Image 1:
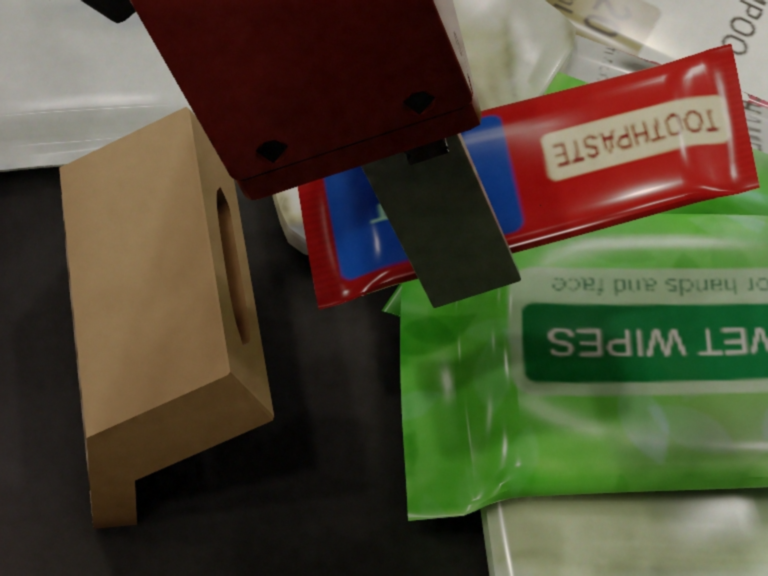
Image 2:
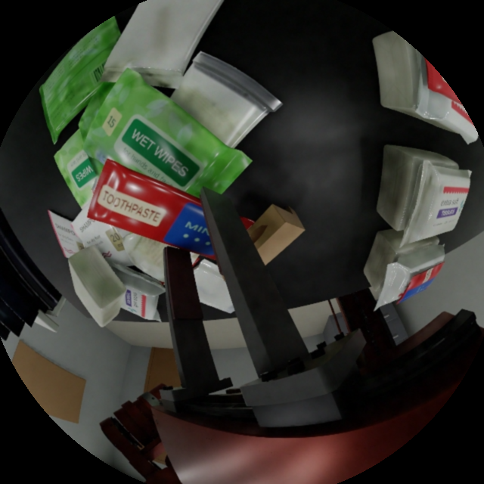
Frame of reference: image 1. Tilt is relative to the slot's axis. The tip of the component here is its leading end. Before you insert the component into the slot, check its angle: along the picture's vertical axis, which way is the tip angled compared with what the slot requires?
Up
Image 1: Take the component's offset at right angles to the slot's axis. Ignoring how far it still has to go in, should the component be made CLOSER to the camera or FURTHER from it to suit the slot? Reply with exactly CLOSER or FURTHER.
FURTHER
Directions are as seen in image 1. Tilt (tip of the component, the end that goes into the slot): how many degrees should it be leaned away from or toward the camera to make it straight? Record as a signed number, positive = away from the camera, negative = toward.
10°
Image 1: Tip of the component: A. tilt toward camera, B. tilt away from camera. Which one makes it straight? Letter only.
B
